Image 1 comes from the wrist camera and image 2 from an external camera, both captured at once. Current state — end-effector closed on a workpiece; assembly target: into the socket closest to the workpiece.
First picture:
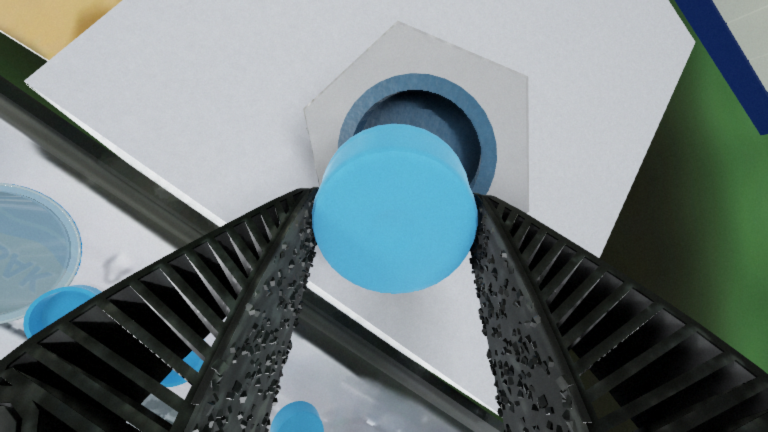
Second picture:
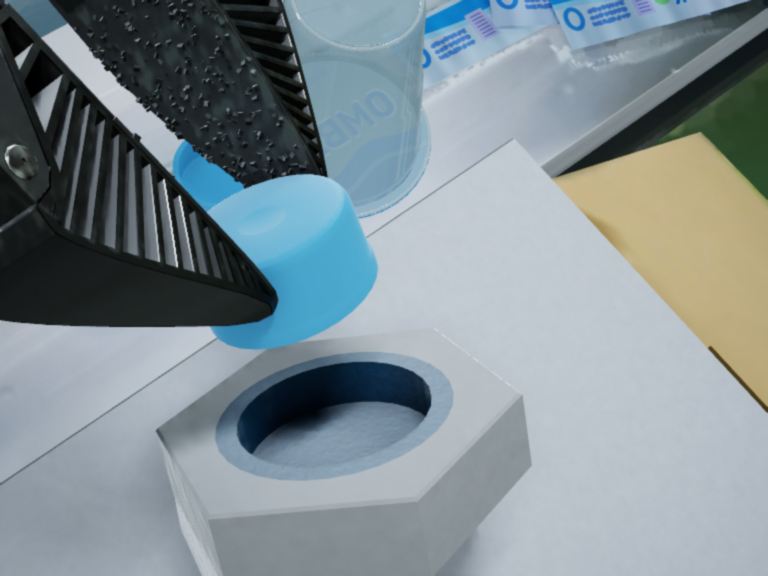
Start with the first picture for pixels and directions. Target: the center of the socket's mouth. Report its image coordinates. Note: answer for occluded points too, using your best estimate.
(413, 159)

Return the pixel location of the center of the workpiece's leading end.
(394, 196)

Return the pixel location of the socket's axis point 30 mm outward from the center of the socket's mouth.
(391, 188)

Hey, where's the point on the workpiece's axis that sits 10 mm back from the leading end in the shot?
(394, 216)

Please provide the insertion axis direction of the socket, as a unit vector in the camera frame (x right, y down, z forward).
[0.23, -0.35, 0.91]

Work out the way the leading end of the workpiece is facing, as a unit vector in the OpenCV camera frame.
[0.03, -0.46, 0.89]

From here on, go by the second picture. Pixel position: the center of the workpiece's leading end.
(292, 290)

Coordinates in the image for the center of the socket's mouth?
(333, 410)

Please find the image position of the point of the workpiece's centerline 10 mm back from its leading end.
(274, 247)

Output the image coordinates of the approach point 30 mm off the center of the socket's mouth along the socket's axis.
(304, 272)

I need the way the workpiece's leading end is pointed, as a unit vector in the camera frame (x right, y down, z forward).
[0.30, 0.78, 0.54]

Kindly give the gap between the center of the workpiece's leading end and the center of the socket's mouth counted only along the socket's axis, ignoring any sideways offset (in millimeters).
26

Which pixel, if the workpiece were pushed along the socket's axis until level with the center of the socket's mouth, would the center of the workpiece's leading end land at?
(319, 410)

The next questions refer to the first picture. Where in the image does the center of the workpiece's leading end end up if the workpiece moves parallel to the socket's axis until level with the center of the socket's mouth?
(412, 169)

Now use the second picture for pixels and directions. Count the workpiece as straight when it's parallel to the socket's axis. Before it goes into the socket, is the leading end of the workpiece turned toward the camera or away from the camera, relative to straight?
away

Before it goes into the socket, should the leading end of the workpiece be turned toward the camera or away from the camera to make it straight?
toward

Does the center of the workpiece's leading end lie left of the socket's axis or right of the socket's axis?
left

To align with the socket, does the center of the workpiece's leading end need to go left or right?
right

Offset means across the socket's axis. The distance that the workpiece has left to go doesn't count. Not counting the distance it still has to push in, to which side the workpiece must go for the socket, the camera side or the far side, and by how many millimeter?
To the camera side, 1 mm.

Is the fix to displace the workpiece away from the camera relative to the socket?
No

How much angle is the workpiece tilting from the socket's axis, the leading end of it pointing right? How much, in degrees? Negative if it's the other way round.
10

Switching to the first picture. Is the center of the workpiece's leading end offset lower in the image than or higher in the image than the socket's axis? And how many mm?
3 mm lower

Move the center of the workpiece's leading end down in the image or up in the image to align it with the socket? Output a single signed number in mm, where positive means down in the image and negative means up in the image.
-3
